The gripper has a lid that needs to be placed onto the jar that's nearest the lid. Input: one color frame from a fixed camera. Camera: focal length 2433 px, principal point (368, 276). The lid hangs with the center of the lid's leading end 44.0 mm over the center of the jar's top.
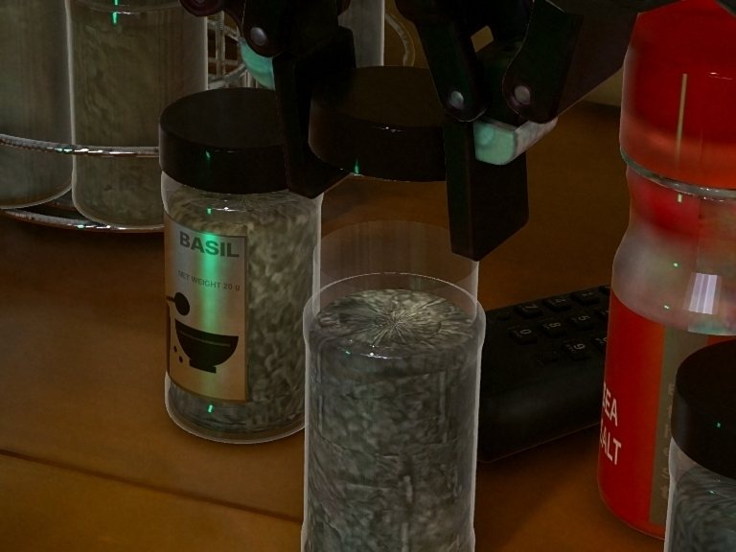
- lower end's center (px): (404, 147)
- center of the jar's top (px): (394, 309)
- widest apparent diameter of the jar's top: 181 px
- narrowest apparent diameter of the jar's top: 82 px
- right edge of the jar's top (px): (485, 312)
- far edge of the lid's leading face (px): (404, 115)
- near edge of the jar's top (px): (393, 352)
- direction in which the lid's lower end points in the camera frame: [-0.07, 0.92, 0.39]
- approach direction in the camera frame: [-0.02, 0.90, 0.44]
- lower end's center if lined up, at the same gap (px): (399, 142)
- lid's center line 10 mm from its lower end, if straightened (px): (405, 107)
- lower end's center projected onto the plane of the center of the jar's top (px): (399, 315)

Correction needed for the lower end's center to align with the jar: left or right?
left

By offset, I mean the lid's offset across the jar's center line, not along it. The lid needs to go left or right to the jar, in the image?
Left

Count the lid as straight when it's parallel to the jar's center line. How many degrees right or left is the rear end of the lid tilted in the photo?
3° right.

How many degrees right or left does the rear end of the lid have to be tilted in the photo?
3° left.

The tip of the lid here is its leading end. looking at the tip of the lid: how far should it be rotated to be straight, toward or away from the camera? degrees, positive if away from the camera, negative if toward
+3°

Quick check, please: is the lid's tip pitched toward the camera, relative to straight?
Yes

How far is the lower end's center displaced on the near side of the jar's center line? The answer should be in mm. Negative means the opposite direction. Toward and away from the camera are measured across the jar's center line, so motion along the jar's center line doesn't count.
3.2

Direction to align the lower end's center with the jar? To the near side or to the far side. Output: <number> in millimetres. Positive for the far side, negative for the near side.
3.2
